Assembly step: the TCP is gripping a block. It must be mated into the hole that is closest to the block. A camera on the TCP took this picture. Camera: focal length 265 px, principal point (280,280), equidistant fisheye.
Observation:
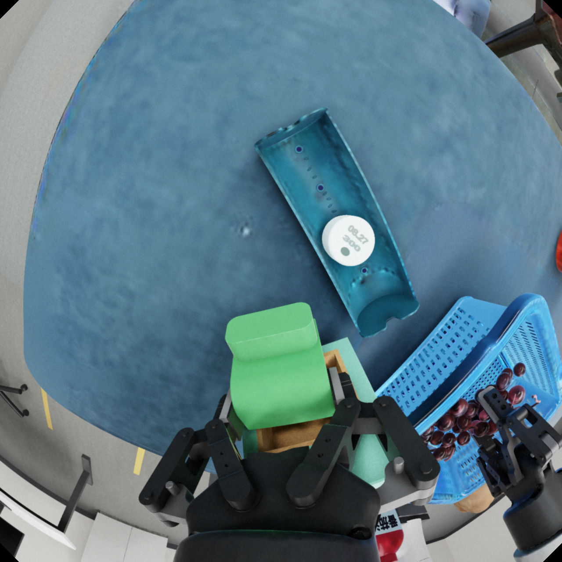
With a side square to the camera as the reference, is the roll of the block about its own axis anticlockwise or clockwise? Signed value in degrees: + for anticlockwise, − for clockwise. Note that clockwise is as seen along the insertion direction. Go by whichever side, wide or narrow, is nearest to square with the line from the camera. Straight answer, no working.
-15
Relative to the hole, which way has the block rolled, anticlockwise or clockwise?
clockwise
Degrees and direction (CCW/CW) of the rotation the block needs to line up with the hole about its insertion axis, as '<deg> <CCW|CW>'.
6 CCW
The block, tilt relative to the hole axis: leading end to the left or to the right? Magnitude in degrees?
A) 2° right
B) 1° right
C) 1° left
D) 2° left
D
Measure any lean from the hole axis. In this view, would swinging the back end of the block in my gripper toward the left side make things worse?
No
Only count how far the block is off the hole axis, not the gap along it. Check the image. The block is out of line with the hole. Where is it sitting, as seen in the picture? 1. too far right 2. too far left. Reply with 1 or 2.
2
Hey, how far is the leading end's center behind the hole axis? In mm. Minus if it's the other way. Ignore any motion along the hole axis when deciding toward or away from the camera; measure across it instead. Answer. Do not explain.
14.1
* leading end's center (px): (288,388)
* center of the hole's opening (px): (303,399)
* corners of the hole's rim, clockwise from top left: (255,377), (334,353), (362,423), (264,451)
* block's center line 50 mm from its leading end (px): (270,344)
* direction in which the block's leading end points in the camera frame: [0.25, 0.82, 0.51]
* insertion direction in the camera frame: [0.28, 0.81, 0.51]
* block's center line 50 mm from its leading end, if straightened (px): (268,345)
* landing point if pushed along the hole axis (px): (288,389)
